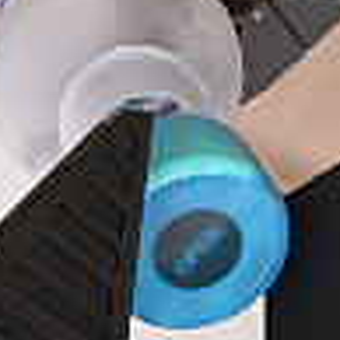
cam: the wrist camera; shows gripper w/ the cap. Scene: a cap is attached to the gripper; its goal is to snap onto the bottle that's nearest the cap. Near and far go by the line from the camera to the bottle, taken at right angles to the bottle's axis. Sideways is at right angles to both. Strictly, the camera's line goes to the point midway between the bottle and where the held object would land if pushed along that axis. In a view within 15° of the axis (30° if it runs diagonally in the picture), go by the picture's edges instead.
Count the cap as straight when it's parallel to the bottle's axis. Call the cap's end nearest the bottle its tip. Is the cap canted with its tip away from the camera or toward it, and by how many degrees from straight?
Tip toward the camera, 4°
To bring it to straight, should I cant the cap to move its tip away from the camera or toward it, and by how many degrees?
Tip away from the camera, 4°
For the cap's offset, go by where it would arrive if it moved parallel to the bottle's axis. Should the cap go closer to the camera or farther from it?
Farther
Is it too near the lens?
Yes
